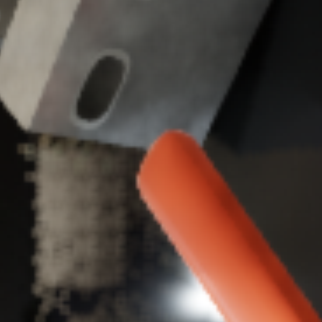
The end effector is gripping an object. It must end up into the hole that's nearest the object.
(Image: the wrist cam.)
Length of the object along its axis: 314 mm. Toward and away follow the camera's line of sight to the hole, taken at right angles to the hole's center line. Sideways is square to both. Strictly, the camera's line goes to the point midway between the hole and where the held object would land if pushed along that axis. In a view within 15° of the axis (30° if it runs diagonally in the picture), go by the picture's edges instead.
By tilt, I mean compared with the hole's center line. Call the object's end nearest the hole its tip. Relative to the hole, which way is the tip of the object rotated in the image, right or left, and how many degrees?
Right, 8 degrees

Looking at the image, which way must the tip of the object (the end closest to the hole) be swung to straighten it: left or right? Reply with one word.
left

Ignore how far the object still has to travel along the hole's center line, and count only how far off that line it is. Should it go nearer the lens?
No

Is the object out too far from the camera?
No

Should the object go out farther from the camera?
Yes
